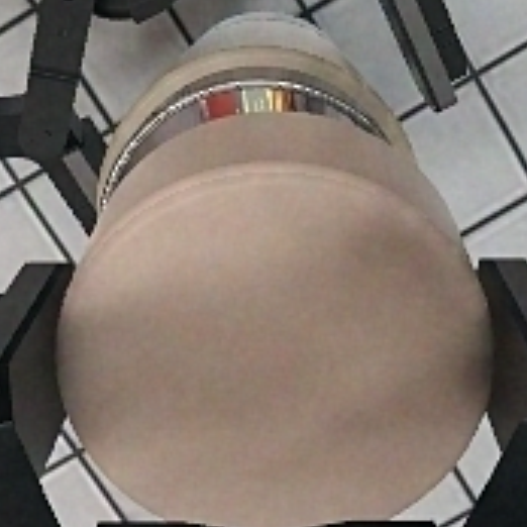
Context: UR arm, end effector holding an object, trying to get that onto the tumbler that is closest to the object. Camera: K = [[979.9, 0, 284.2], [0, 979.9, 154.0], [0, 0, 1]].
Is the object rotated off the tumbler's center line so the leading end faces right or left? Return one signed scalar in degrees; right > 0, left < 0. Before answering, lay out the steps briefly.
Leading end at (276, 291)
20 mm back along its center line: (275, 354)
If it were straight, that would be at (277, 335)
The difference has a component of 1.4 px left
At about 6.77 px/mm, that's 1.4 / 6.77 = 0.2 mm
Its back end leans asin(0.2 / 20) = 1° that way, so its leading end points right
Answer: 1
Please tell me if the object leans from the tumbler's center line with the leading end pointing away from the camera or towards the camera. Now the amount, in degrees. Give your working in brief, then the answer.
If it were straight, the object would be seen about 19° from end-on
It's seen about 28° from end-on
Its back end leans 28 - 19 = 9° away from the camera, so its leading end points towards the camera
Answer: 9° towards
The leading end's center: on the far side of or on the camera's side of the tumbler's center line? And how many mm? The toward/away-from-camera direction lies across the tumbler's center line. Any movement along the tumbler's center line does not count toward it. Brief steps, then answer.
Leading end at (276, 291), tumbler at (258, 238)
Gap along the axis ≈ 7.8 mm
Pushed straight on, it lands at (276, 276)
Its miss has a component of 37.3 px away from the camera
Scale that way ≈ 5.51 px/mm
Offset = 37.3 / 5.51 = 6.8 mm
Answer: 6.8 mm to the far side
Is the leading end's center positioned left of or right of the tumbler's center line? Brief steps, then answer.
Leading end at (276, 291), tumbler at (258, 238)
Gap along the axis ≈ 7.8 mm
Pushed straight on, it lands at (276, 276)
Its miss has a component of 17.9 px right
Scale that way ≈ 5.73 px/mm
Offset = 17.9 / 5.73 = 3.1 mm
Answer: Right
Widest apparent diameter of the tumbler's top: 325 px
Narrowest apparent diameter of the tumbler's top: 312 px
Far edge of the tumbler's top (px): (257, 392)
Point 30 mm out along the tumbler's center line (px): (256, 296)
